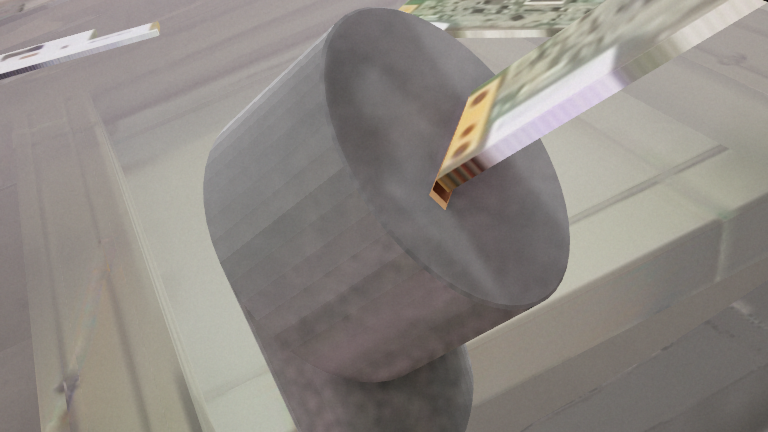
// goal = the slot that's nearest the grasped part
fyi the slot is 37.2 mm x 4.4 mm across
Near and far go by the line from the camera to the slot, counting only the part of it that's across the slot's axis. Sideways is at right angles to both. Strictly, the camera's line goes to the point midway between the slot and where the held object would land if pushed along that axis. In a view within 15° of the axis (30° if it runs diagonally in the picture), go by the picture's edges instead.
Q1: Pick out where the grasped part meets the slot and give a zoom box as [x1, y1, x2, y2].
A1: [330, 0, 680, 350]
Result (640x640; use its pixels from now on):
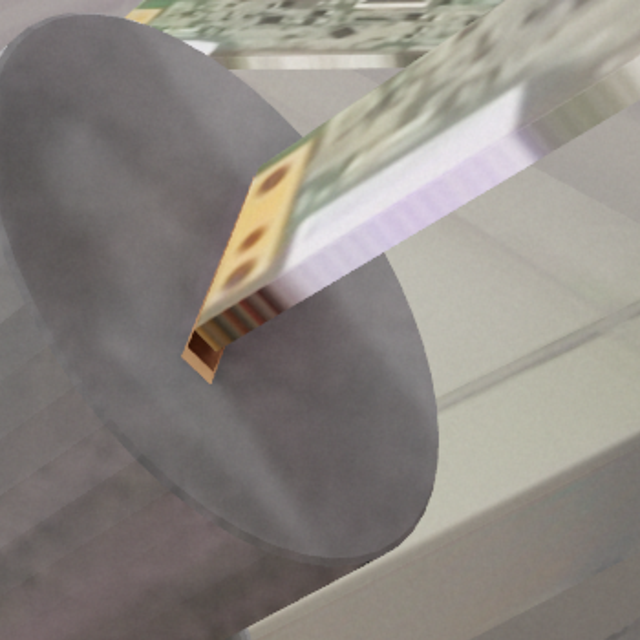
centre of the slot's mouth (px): x=233, y=272
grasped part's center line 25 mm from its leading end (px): x=395, y=154
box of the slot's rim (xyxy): [187, 185, 274, 372]
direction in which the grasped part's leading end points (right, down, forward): [-0.69, 0.42, 0.59]
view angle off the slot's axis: 59 degrees
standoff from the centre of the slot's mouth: 1.3 mm
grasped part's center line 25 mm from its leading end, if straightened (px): x=388, y=145
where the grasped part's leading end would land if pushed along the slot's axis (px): x=229, y=260
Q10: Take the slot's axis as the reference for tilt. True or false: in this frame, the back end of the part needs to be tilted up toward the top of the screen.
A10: True
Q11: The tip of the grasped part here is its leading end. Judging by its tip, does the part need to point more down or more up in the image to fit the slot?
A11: down
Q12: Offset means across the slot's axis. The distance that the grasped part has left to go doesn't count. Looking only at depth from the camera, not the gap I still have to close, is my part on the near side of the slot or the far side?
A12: It's on the far side.
